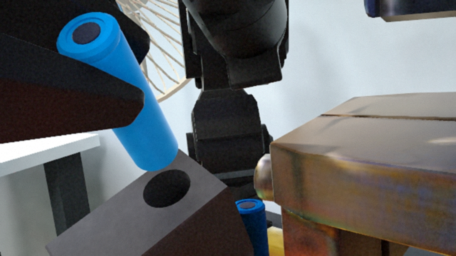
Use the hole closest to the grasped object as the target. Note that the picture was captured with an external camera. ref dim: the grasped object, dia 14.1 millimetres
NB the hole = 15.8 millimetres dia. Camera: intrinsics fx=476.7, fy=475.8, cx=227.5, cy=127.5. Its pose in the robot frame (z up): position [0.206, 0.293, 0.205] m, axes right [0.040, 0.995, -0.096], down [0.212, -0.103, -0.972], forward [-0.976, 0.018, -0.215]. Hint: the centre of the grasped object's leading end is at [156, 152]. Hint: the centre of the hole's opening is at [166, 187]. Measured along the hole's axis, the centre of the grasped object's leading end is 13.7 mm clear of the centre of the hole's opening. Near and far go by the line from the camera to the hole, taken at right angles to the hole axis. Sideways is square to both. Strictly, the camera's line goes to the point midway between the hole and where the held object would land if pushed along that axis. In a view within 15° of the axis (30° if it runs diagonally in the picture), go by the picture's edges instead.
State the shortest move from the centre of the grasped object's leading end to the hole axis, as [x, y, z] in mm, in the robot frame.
[1.6, -1.6, -1.2]
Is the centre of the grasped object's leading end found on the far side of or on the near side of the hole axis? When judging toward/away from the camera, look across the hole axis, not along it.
Far side
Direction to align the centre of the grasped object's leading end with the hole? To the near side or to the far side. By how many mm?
1 mm to the near side
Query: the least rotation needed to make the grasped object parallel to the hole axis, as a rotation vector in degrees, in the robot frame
[1, -14, -4]
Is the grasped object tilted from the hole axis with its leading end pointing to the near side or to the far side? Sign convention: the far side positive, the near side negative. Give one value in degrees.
15
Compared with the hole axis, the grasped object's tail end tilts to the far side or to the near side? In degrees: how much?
15 degrees to the near side
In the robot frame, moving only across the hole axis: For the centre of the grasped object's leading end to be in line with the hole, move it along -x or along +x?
+x
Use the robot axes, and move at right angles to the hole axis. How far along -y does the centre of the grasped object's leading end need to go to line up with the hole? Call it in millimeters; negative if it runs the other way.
2
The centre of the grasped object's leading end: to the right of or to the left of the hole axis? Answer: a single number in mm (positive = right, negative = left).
2
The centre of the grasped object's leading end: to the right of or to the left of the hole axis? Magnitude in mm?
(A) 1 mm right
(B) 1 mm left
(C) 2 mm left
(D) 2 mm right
D
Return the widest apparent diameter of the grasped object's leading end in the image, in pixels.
48
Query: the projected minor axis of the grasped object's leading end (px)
37
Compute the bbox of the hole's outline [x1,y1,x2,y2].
[143, 169, 190, 207]
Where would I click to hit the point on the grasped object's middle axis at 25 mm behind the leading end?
[126, 101]
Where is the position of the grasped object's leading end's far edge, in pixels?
[147, 136]
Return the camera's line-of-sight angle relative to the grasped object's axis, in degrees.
37
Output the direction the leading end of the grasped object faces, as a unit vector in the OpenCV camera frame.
[0.19, 0.56, 0.81]
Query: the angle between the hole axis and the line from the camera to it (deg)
48
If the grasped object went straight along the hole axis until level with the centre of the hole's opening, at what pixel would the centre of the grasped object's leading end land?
[171, 182]
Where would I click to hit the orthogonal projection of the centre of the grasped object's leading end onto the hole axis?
[151, 157]
